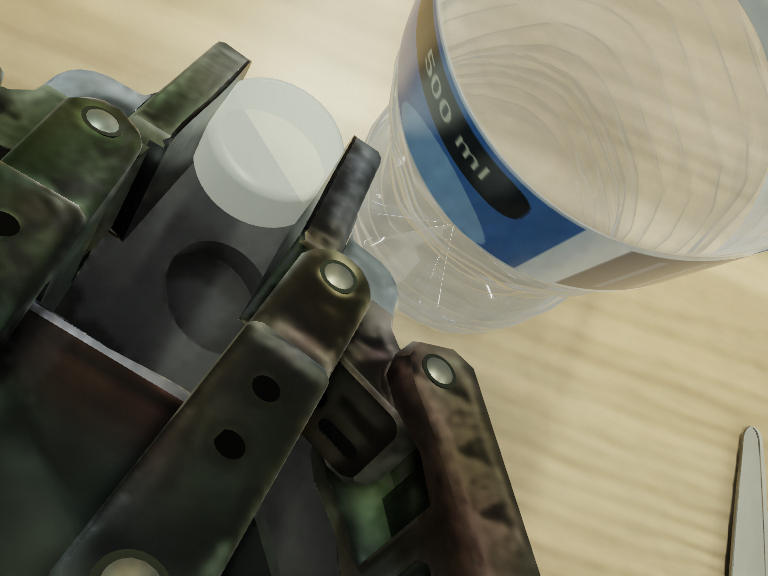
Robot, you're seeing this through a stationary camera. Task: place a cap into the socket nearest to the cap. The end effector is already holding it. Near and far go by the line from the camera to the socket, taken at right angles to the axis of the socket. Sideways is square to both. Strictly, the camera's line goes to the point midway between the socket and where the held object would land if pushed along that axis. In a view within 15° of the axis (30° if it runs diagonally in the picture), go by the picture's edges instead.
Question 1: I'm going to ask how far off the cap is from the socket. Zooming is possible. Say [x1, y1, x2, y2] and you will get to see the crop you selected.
[0, 30, 470, 500]
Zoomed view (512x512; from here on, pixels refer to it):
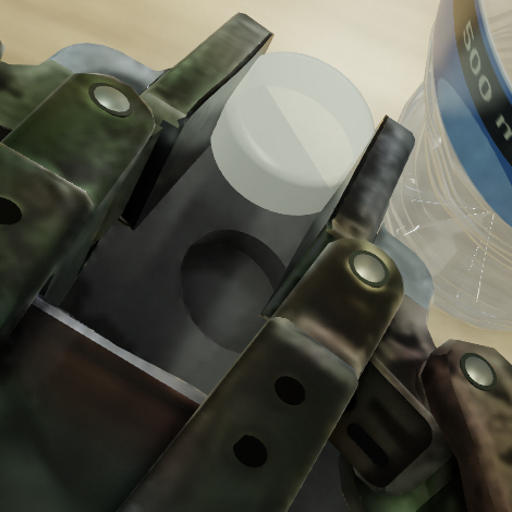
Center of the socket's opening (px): (240, 290)
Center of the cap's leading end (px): (284, 149)
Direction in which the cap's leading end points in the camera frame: [-0.43, 0.39, 0.82]
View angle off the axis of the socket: 37°
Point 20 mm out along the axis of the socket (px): (295, 254)
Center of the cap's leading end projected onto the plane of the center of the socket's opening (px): (190, 225)

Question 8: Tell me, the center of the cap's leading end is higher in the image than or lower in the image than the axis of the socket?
Higher

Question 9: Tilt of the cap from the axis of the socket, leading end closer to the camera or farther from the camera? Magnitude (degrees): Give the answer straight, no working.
Farther, 11°

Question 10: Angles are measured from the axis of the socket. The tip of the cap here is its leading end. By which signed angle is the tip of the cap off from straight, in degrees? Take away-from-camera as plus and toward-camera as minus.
+11°

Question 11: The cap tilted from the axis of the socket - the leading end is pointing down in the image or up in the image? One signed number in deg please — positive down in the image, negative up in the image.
+11

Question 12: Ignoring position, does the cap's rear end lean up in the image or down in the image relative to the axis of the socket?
Up
